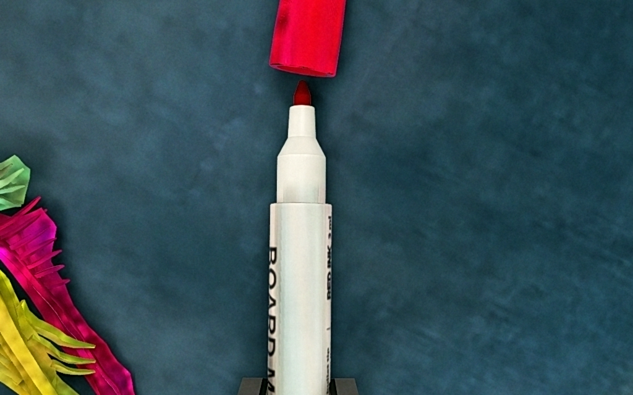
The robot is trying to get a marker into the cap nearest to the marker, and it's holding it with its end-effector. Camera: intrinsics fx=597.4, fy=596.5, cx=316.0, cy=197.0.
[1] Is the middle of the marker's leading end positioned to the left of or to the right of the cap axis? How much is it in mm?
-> right, 0.5 mm

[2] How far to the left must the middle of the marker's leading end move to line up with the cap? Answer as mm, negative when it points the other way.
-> +0.5

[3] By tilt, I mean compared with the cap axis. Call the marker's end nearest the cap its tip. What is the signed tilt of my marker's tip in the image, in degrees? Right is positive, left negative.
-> -8°

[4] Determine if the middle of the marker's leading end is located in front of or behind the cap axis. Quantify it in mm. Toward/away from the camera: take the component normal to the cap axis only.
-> Can't tell exactly from this view: probably between 0.0 mm and 10.0 mm behind. I'd look again from closer, or from another side.

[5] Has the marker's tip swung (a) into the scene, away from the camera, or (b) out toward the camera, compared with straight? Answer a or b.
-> a
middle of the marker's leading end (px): [302, 81]
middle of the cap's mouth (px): [302, 71]
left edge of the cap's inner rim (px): [276, 66]
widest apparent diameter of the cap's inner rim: 51 px
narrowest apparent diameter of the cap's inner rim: 5 px
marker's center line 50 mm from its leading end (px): [300, 275]
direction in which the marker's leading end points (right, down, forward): [0.01, -1.00, 0.07]
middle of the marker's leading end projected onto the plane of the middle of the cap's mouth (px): [303, 72]
